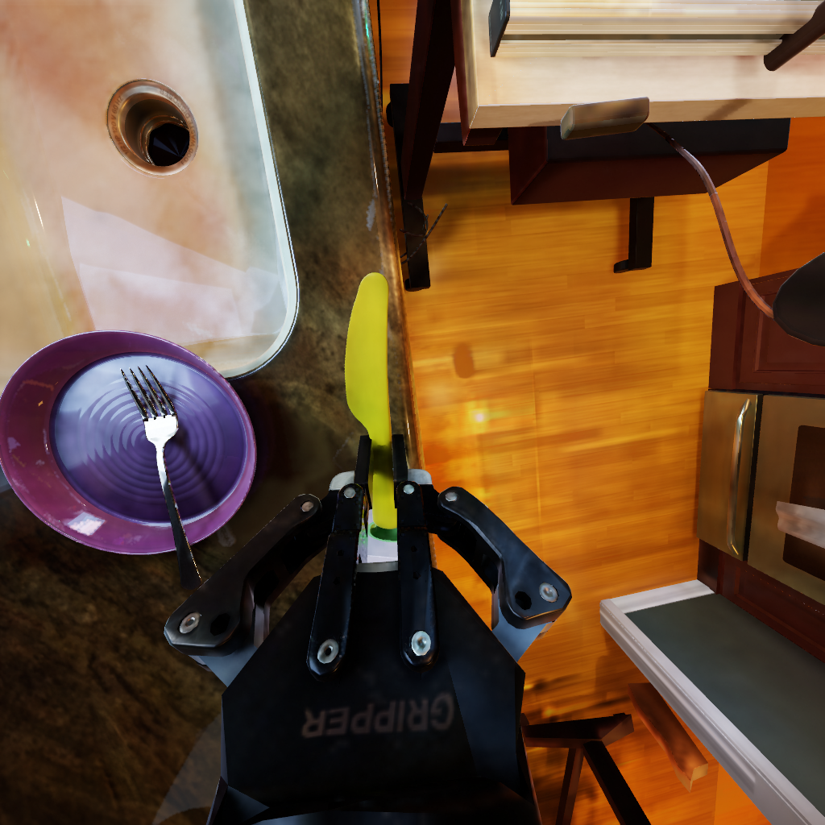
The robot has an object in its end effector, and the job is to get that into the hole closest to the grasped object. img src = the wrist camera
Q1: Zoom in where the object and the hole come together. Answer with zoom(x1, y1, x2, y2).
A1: zoom(320, 460, 460, 600)
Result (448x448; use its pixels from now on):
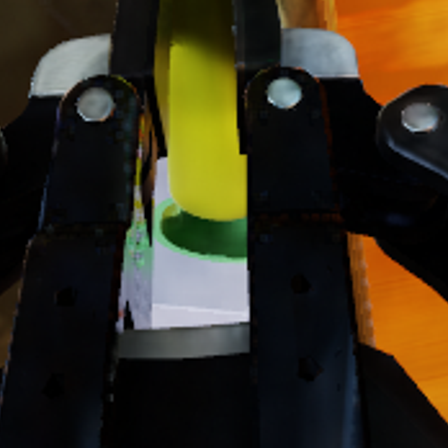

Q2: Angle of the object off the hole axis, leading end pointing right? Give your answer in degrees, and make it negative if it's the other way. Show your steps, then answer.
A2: Leading end at (221, 214)
50 mm back along its center line: (209, 66)
If it were straight, that would be at (241, 72)
The difference has a component of 32.9 px left
At about 4.9 px/mm, that's 32.9 / 4.9 = 6.7 mm
Its back end leans asin(6.7 / 50) = 8° that way, so its leading end points right
Answer: 8

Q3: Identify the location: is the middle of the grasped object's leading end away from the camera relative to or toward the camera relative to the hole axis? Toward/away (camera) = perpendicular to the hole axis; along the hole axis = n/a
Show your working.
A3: Leading end at (221, 214), hole at (222, 227)
Gap along the axis ≈ 0.3 mm
Pushed straight in, it lands at (221, 215)
Its miss has a component of 12.1 px away from the camera
Scale that way ≈ 3.92 px/mm
Offset = 12.1 / 3.92 = 3.1 mm
Answer: Away

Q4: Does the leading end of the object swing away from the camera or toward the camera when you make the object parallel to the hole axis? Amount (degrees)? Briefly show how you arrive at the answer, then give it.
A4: Leading end at (221, 214)
50 mm back along its center line: (209, 66)
If it were straight, that would be at (241, 72)
The difference has a component of 2.9 px away from the camera
At about 3.83 px/mm, that's 2.9 / 3.83 = 0.8 mm
Its back end leans asin(0.8 / 50) = 1° that way, so its leading end points toward the camera
Answer: Away, 1 deg
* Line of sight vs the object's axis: 34 deg
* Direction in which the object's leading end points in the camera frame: [0.00, 0.83, 0.56]
